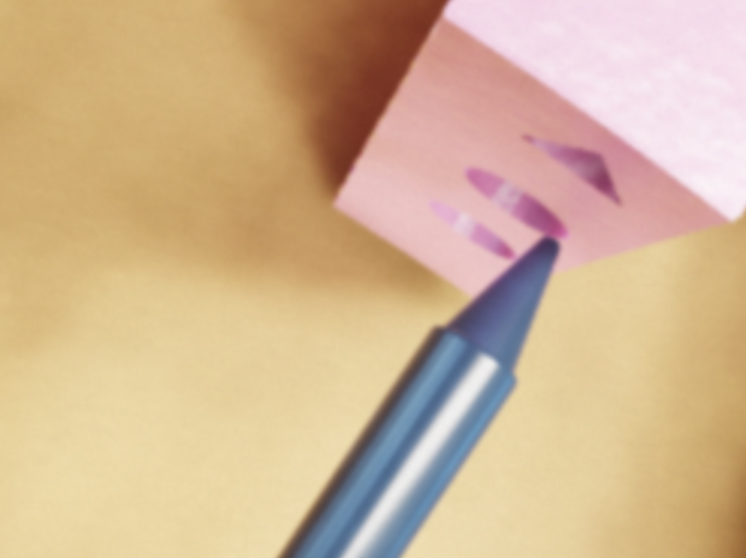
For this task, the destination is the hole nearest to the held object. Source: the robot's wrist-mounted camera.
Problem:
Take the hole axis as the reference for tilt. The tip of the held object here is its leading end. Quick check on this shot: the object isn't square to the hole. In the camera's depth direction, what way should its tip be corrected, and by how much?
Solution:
Toward the camera, 5°
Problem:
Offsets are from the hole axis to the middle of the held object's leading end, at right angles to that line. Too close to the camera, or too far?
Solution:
Too close.
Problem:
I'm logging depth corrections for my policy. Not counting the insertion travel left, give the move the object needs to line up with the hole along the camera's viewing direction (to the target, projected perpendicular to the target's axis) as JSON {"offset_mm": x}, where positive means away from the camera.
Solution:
{"offset_mm": 6}
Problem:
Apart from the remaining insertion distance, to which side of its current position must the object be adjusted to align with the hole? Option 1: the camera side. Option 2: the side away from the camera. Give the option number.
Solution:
2
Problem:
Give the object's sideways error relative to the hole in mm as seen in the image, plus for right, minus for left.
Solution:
+5 mm
